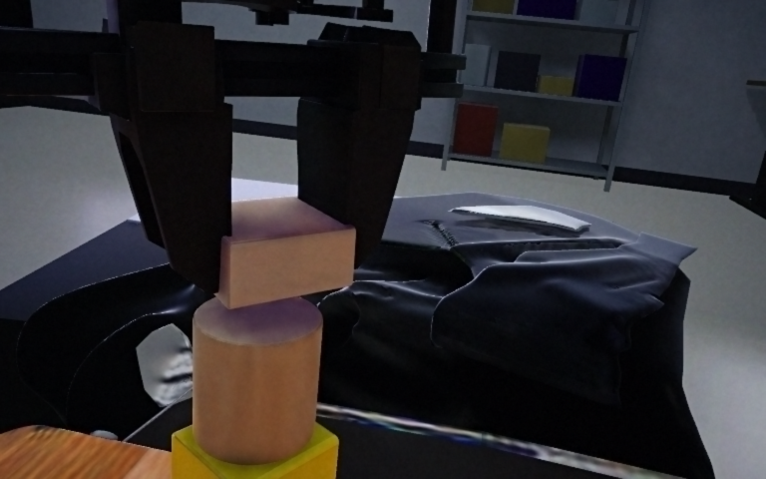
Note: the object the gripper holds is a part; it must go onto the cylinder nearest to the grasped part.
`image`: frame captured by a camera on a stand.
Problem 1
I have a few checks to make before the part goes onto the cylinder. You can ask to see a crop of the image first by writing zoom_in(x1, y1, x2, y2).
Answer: zoom_in(150, 180, 420, 450)
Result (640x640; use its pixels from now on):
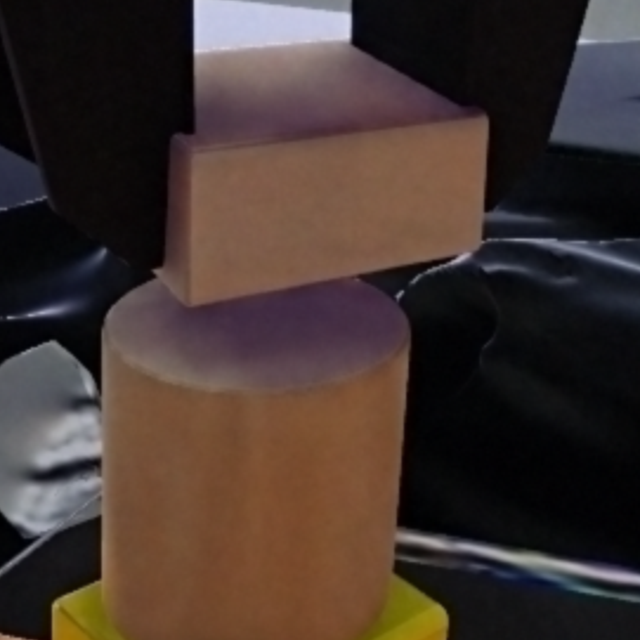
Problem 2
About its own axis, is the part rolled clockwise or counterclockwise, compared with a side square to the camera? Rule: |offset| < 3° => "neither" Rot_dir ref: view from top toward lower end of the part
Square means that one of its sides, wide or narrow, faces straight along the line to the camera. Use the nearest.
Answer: counterclockwise
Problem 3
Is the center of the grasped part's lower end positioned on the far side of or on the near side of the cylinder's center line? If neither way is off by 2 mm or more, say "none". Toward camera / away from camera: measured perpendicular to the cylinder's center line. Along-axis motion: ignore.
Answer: far side
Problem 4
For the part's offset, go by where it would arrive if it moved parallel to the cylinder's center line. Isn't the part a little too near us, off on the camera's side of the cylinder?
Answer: No
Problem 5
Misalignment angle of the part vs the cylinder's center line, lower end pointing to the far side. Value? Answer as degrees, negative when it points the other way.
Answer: 1
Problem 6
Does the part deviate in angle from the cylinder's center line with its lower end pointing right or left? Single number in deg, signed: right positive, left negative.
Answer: 1
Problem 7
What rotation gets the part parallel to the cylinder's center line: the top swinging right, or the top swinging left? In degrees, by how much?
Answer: 1° right
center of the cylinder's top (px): (260, 318)
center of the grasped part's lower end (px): (277, 225)
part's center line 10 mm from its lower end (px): (279, 129)
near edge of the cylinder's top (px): (256, 391)
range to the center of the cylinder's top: 13.8 cm
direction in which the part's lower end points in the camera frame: [-0.08, 0.94, 0.32]
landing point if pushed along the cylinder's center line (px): (274, 292)
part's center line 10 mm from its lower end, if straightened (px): (281, 129)
